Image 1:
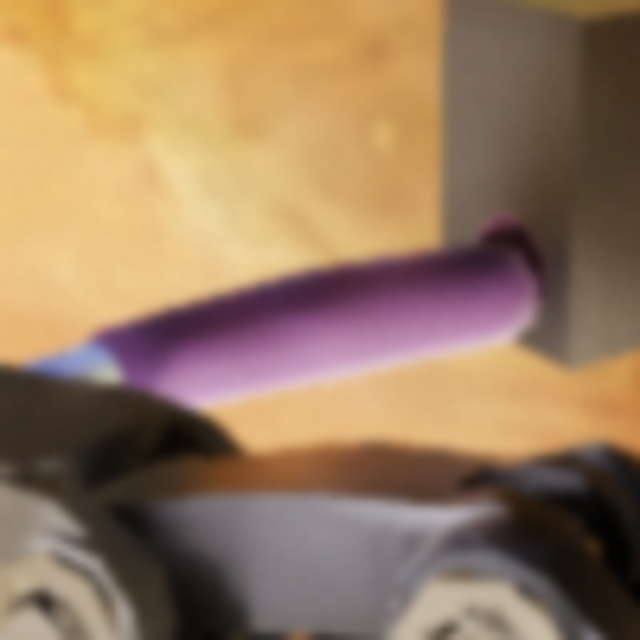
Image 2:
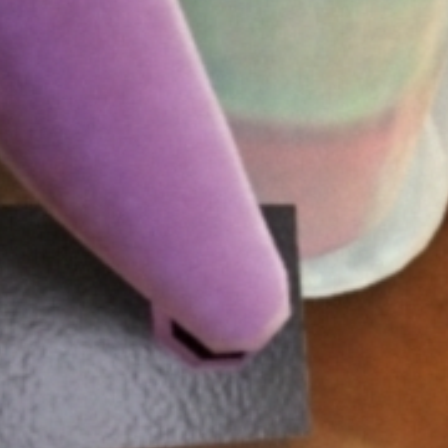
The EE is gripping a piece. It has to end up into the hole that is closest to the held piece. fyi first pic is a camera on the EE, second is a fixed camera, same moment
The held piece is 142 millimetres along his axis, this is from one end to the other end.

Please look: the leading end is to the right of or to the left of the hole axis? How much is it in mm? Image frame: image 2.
3 mm right
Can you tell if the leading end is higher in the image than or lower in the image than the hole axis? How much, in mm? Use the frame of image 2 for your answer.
1 mm higher
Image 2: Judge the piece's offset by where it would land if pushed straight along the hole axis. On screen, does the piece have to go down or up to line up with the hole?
Down
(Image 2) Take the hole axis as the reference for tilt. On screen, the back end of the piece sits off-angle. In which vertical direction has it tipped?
Up
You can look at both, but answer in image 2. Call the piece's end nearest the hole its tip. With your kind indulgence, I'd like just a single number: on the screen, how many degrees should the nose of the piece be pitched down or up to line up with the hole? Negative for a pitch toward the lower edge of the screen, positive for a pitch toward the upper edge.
+13°
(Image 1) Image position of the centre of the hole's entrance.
(510, 266)
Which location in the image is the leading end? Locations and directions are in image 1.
(498, 292)
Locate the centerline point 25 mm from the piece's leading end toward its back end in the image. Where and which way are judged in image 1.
(368, 315)
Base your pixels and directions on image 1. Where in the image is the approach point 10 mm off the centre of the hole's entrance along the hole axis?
(448, 281)
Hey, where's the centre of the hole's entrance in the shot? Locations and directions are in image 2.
(211, 310)
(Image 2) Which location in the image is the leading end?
(234, 298)
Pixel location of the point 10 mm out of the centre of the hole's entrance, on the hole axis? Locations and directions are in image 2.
(207, 308)
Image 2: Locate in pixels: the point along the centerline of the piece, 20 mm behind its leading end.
(186, 232)
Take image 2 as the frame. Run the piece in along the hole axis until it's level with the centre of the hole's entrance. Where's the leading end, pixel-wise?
(234, 300)
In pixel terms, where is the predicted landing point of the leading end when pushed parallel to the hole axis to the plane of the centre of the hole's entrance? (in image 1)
(515, 287)
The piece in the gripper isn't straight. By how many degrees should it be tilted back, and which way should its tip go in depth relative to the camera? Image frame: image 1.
17°, tip toward the camera
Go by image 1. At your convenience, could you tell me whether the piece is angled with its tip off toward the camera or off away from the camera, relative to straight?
Away
